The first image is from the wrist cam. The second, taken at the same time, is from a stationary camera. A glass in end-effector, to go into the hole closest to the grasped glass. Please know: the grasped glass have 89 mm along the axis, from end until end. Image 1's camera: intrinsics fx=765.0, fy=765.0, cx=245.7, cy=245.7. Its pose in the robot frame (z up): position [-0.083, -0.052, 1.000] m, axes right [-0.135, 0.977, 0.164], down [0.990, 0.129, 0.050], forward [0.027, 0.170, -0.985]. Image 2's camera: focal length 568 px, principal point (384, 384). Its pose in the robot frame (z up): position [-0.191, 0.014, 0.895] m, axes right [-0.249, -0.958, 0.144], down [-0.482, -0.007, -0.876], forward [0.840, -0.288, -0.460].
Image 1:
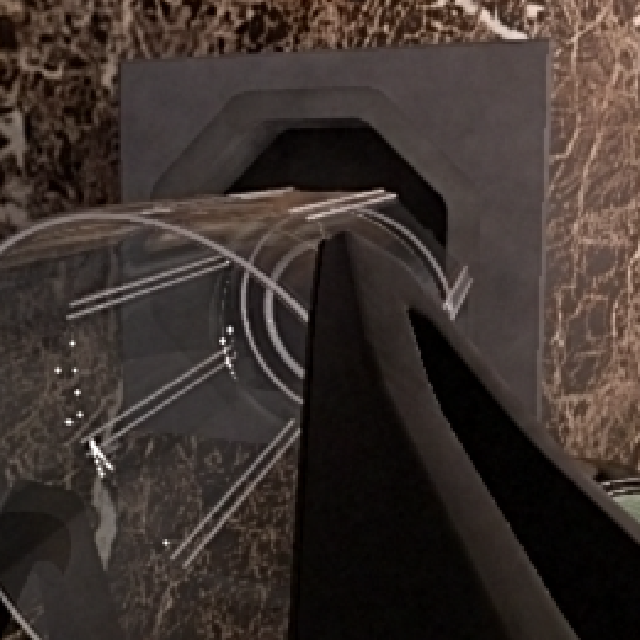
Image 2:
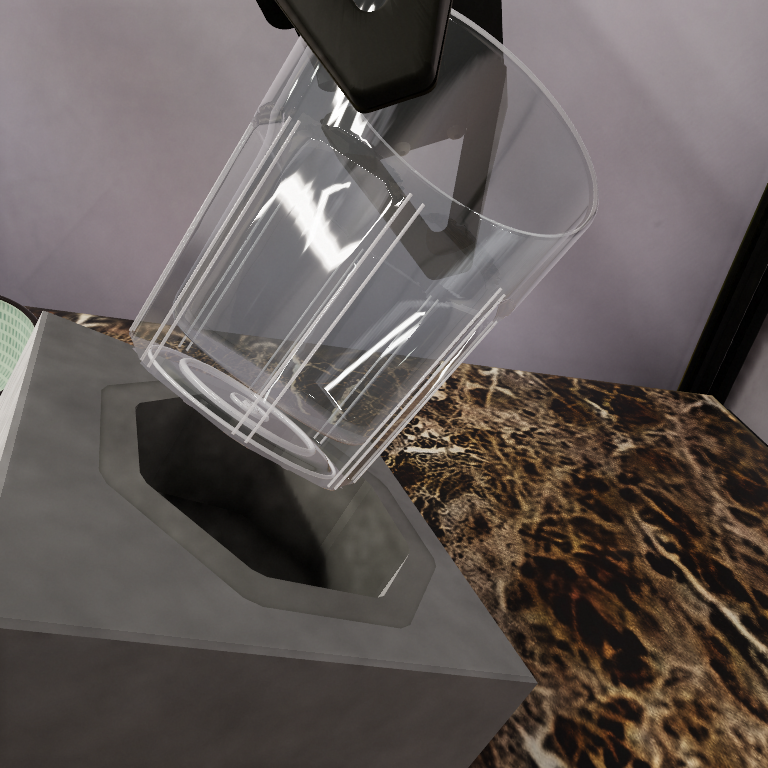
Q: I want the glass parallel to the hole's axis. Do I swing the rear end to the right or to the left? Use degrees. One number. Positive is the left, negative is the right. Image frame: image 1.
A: -9
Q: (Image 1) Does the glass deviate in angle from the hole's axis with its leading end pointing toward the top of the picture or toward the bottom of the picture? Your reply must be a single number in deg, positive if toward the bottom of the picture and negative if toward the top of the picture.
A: -8
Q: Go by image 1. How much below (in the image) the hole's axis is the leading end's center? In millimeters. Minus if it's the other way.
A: 13.0
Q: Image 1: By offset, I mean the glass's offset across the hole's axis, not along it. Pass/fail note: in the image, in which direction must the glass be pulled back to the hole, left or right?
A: Left
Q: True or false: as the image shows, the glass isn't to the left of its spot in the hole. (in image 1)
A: True
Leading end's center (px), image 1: (341, 314)
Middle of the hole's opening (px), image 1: (303, 258)
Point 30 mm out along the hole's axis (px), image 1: (272, 270)
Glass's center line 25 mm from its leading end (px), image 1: (302, 347)
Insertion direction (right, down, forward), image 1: [0.31, -0.08, 0.95]
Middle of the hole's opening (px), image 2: (281, 481)
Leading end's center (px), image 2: (245, 412)
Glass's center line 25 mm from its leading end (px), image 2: (304, 333)
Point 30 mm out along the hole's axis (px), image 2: (344, 382)
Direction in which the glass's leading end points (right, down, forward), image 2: [-0.59, 0.81, -0.01]
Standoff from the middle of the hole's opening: 8.4 mm
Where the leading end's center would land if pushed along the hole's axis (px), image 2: (229, 439)
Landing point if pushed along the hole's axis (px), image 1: (348, 309)
